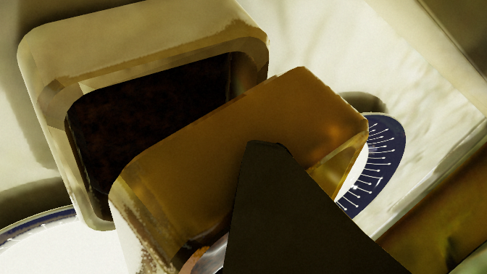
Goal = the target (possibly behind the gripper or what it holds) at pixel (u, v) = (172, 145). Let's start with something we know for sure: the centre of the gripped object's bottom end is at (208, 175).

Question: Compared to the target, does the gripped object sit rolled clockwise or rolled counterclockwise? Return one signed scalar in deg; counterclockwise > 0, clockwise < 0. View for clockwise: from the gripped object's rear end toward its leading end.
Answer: +1.0
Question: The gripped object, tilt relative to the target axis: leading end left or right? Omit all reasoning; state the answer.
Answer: Left
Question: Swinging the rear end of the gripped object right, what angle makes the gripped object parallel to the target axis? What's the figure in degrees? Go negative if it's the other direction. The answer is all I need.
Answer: -10.6
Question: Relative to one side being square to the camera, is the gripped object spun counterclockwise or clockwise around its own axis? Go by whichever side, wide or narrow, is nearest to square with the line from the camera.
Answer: Clockwise
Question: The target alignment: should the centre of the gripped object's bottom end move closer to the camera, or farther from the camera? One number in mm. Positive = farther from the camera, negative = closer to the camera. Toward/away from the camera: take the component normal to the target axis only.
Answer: -10
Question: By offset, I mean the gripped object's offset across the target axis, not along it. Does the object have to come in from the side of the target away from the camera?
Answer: Yes
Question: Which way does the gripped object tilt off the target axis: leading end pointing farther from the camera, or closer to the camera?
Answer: Closer
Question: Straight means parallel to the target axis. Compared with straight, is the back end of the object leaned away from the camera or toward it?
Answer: Away from the camera
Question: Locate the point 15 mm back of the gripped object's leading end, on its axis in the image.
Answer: (231, 200)
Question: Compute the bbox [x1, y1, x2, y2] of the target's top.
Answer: [30, 25, 274, 240]
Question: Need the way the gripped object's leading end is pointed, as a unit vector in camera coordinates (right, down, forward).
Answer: [-0.64, -0.69, 0.34]
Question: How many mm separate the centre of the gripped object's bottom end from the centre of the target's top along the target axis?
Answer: 16 mm
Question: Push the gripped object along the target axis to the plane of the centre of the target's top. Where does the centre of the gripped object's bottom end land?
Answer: (192, 149)
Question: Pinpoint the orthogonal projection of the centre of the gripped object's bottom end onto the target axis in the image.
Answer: (187, 171)
